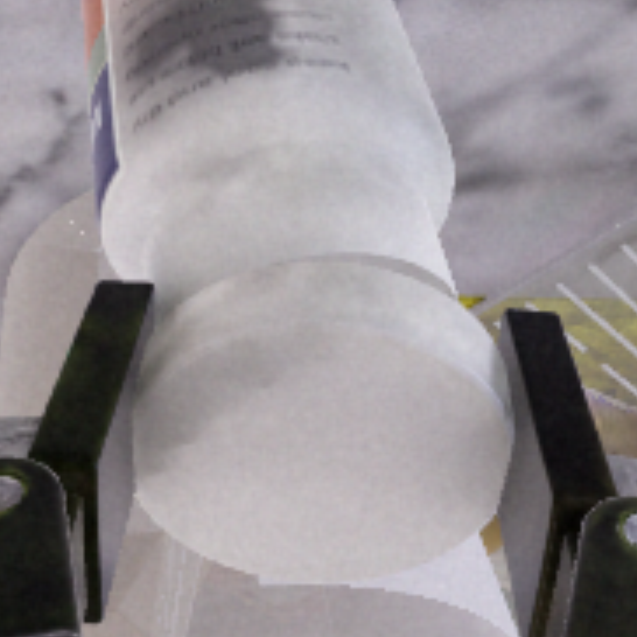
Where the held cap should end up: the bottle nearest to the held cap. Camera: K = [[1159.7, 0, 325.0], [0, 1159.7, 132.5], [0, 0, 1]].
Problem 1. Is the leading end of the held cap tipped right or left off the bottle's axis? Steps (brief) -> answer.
Leading end at [321, 400]
10 mm back along its center line: [319, 464]
If it were straight, that would be at [336, 471]
The difference has a component of 15.0 px left
At about 8.41 px/mm, that's 15.0 / 8.41 = 1.8 mm
Its rear end leans asin(1.8 / 10) = 10° that way, so its leading end points right
Final answer: Right

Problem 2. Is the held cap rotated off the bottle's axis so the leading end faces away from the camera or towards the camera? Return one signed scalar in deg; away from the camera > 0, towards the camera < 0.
+11

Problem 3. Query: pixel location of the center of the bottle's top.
[311, 355]

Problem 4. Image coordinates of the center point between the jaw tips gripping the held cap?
[324, 350]

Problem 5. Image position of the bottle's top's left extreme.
[156, 390]

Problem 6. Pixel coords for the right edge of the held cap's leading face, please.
[509, 383]

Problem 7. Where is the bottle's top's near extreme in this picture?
[290, 258]

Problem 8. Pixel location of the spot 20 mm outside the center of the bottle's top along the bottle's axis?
[341, 494]

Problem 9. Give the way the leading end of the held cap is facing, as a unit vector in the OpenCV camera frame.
[0.02, -0.57, 0.82]

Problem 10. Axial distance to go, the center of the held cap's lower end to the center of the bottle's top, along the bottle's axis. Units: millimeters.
7.2 mm

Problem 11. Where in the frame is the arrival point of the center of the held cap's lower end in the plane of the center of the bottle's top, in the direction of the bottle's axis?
[311, 353]
